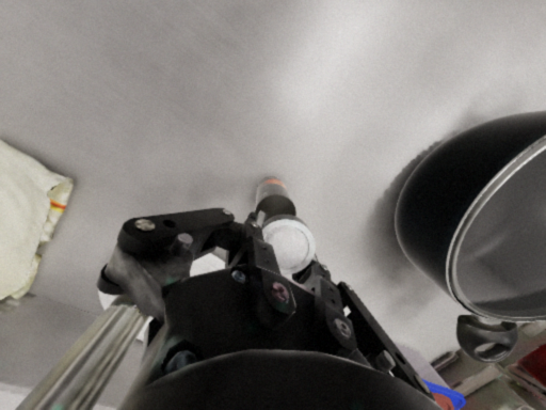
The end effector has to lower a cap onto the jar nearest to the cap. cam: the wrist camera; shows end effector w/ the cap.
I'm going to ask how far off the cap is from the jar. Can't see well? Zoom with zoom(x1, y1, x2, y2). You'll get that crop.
zoom(210, 160, 340, 290)
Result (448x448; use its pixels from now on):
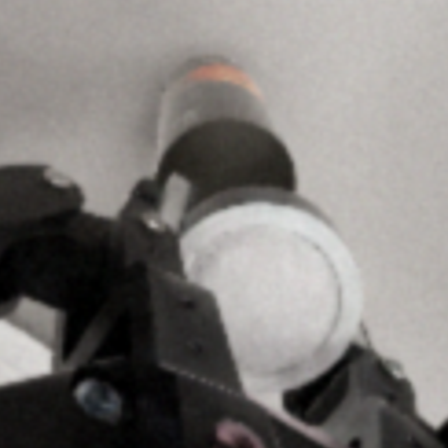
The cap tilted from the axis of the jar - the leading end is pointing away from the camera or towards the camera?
Away
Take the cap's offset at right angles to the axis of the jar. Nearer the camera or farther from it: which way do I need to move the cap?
Nearer the camera.
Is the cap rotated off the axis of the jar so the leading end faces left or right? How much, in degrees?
Right, 2 degrees
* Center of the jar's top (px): (226, 187)
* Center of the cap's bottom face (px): (255, 276)
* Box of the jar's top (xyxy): [154, 119, 296, 250]
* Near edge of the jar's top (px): (212, 119)
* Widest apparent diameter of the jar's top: 142 px
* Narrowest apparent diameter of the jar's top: 130 px
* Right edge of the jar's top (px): (296, 172)
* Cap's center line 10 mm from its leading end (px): (258, 297)
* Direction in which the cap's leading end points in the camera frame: [0.01, -0.22, 0.97]
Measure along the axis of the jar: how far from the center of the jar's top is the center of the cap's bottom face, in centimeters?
Unclear at this size: roughly 3.30 to 5.10 cm. A closer look would help.
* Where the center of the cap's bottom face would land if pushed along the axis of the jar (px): (237, 192)
